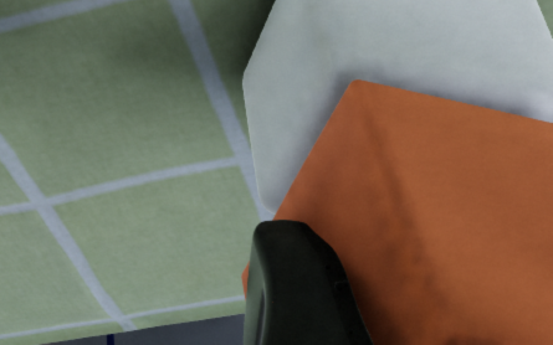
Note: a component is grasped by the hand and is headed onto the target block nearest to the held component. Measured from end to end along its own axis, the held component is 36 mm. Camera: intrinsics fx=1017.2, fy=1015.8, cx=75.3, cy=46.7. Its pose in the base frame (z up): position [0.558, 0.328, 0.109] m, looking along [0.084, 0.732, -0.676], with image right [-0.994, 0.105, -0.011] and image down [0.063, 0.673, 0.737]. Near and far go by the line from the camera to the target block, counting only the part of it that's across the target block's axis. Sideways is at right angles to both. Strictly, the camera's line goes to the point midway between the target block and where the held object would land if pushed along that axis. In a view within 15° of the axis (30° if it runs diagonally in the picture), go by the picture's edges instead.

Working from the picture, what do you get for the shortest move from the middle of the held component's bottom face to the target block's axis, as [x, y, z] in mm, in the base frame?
[-1.6, 4.6, 0.0]
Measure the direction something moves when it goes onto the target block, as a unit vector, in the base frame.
[0.00, 0.00, -1.00]
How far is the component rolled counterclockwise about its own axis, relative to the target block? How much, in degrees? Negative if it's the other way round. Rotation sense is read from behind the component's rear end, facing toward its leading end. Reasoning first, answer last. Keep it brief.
Across its leading end, its midline runs from (288, 181) to (544, 233)
Matched to the target block, that would run from (283, 192) to (551, 223)
So it's rolled about 6° clockwise
Answer: -6
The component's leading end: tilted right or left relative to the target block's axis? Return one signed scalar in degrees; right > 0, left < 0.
-5
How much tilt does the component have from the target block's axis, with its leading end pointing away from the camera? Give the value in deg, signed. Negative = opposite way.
9
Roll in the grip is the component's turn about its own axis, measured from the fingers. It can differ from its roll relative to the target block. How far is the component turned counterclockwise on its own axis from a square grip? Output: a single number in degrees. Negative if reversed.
-16
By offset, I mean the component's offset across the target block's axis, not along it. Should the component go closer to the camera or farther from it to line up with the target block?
Farther
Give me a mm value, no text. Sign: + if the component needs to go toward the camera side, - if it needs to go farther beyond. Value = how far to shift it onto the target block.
-4.8
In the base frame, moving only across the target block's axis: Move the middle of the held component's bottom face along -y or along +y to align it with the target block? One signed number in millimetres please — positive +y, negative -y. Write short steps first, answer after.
Move right ≈ 0.3 mm, along [-0.96, -0.27, 0.00]
Move farther from the camera ≈ 4.8 mm, along [-0.27, 0.96, 0.00]
y: 0.3 × -0.27 + 4.8 × 0.96 = 4.5 mm
Answer: 4.5
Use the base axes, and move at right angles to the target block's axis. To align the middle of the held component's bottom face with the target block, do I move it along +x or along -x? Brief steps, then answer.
Move right ≈ 0.3 mm, along [-0.96, -0.27, 0.00]
Move farther from the camera ≈ 4.8 mm, along [-0.27, 0.96, 0.00]
x: 0.3 × -0.96 + 4.8 × -0.27 = -1.6 mm
Answer: -x
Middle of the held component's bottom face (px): (419, 208)
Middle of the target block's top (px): (411, 169)
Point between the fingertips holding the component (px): (445, 294)
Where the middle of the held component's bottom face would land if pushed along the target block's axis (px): (404, 149)
